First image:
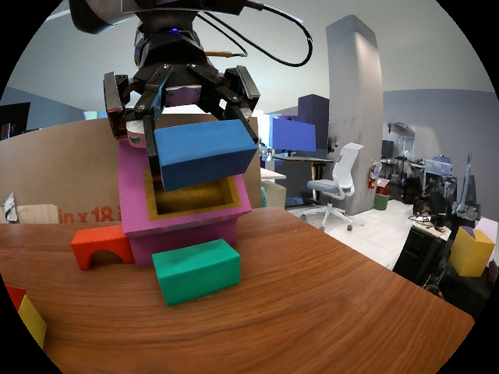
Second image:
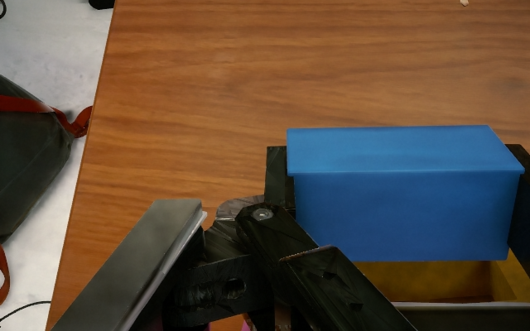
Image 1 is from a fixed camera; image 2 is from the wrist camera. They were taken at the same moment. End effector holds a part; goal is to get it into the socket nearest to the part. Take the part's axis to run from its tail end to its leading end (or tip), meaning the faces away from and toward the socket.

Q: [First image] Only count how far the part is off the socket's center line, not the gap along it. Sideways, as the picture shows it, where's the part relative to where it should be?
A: Too far left
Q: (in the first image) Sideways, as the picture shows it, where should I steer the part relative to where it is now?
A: Further right
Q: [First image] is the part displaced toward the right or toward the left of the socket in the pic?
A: toward the left
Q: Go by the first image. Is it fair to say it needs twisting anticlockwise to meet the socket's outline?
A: No
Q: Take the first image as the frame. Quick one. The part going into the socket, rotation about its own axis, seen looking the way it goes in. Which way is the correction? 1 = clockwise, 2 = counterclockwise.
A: 1
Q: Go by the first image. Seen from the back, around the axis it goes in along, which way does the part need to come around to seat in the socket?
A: Clockwise
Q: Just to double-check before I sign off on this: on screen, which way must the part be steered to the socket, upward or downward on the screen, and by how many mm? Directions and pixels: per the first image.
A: Downward, 9.8 mm
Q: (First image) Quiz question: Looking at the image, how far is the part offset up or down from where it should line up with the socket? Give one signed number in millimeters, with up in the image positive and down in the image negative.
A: +9.8 mm
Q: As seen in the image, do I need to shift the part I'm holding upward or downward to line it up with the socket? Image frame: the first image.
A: downward
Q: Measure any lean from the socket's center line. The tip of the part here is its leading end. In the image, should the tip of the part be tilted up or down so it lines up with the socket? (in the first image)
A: up
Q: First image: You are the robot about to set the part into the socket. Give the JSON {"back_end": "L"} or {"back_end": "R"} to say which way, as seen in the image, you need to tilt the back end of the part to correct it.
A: {"back_end": "R"}
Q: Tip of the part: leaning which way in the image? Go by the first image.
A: Right
